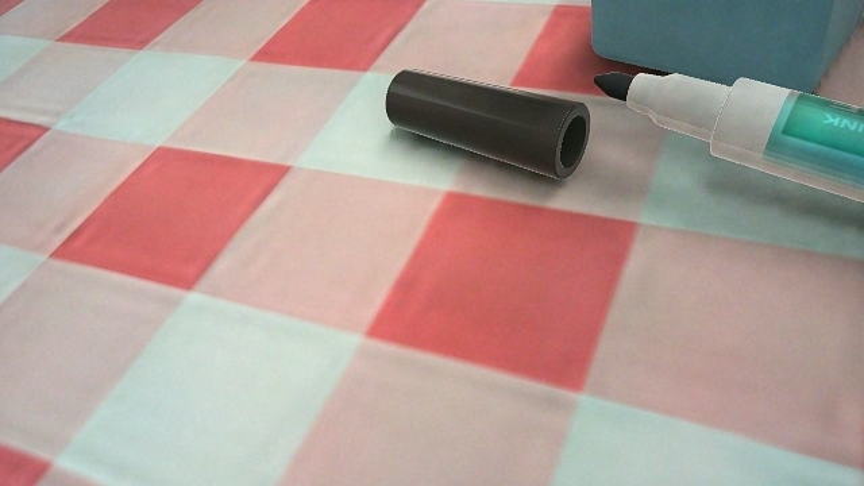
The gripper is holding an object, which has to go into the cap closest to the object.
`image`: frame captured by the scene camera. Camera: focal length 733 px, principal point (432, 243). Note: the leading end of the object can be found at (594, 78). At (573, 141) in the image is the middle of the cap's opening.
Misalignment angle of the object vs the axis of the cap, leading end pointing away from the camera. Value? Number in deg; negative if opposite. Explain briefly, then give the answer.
If it were straight, the object would be seen about 68° from end-on
It's seen about 72° from end-on
Its tail end leans 72 - 68 = 4° further from the camera, so its leading end points nearer to the camera
Answer: -4
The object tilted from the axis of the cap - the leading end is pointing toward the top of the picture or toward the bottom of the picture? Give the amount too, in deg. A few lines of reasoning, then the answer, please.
Leading end at (594, 78)
30 mm back along its center line: (745, 121)
If it were straight, that would be at (746, 111)
The difference has a component of 9.8 px toward the bottom of the picture
At about 5.69 px/mm, that's 9.8 / 5.69 = 1.7 mm
Its tail end leans asin(1.7 / 30) = 3° that way, so its leading end points toward the top of the picture
Answer: up, 3°
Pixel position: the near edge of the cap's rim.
(562, 140)
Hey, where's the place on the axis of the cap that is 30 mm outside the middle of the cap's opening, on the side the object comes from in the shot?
(720, 181)
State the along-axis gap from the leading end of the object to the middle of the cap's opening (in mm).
0.6 mm
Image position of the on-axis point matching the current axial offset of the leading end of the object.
(575, 142)
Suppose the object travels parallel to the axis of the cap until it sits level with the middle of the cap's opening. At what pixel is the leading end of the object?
(591, 78)
